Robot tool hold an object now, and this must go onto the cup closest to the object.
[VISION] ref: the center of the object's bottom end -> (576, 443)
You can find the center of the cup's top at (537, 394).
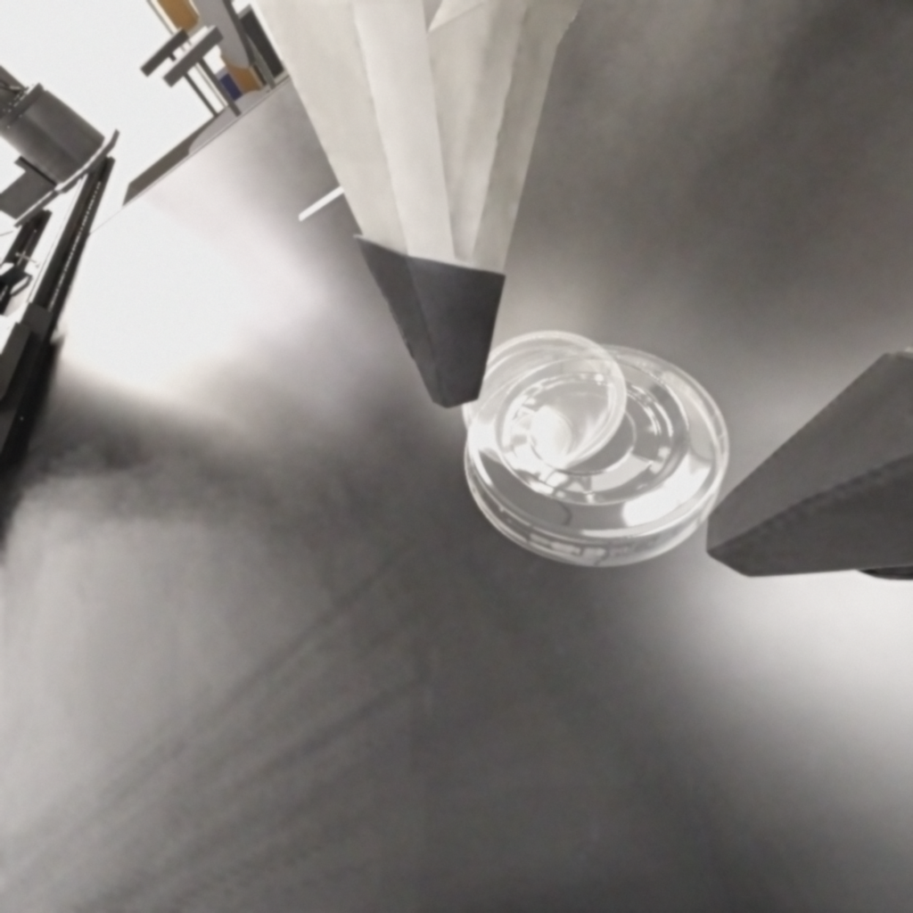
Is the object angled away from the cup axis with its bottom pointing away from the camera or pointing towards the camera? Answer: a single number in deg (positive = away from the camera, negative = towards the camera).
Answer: -11

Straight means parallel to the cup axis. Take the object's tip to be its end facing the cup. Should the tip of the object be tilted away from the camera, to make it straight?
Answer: Yes

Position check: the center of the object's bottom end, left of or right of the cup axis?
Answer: Right

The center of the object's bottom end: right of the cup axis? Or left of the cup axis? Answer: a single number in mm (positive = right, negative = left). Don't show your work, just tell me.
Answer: 10

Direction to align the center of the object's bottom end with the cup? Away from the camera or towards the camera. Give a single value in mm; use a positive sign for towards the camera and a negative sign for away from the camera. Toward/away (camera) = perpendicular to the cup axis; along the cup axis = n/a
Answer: -19

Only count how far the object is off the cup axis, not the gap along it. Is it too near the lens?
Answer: Yes

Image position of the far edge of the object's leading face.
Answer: (579, 359)

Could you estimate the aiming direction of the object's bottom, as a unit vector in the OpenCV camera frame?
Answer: [0.26, 0.48, 0.84]

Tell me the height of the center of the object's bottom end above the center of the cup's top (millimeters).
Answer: 12 mm

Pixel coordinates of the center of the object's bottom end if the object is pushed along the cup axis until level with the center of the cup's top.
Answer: (570, 460)

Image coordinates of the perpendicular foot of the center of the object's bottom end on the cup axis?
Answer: (536, 368)
